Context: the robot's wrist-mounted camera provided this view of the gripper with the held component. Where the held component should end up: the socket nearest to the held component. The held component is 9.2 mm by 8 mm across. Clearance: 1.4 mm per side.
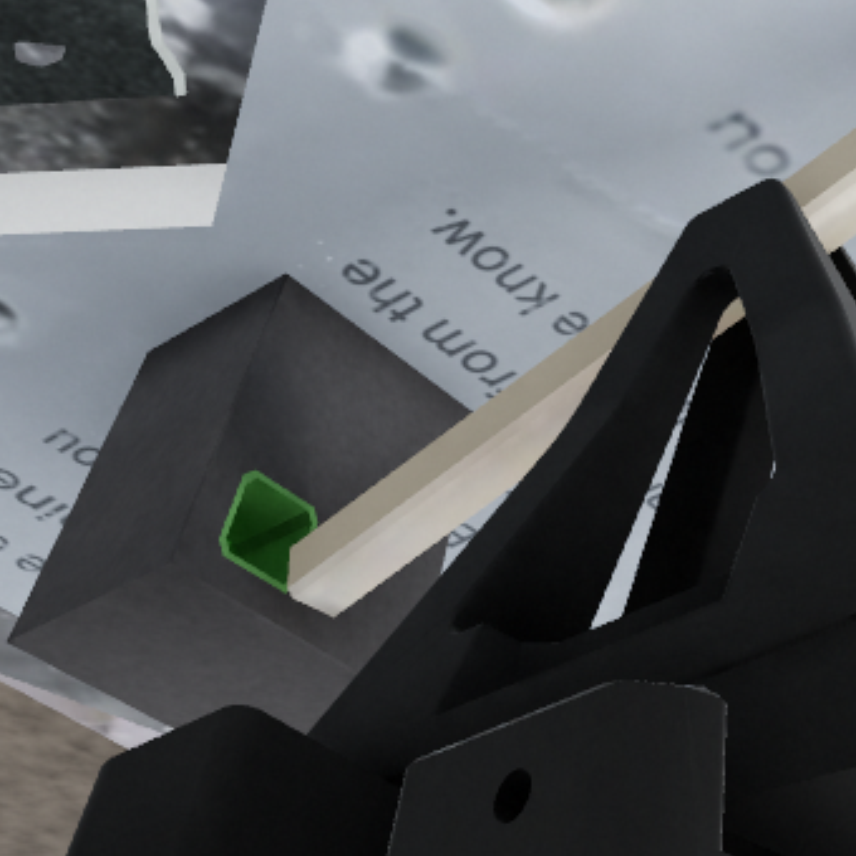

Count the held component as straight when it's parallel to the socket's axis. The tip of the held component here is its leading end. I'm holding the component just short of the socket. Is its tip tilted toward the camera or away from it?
Toward the camera.
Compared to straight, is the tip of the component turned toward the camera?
Yes
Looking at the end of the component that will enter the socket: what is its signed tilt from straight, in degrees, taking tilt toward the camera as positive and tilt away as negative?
11.0°
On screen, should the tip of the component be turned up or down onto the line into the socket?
up
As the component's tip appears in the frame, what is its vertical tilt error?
Tip tilted down
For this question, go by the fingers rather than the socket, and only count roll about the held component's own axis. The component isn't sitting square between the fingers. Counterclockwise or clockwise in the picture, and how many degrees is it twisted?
Counterclockwise, 6.3°
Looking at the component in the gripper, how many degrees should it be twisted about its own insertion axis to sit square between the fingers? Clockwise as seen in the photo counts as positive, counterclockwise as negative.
6.3°
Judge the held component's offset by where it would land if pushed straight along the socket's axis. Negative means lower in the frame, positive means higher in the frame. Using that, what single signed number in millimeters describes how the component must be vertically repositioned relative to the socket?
+8.4 mm
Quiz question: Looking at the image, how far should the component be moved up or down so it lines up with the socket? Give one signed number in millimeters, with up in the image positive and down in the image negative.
+8.4 mm
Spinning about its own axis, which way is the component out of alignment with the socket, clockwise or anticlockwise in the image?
It's out anticlockwise.
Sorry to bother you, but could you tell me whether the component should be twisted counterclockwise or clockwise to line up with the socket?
Clockwise
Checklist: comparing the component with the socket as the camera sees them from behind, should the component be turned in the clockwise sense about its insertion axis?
Yes
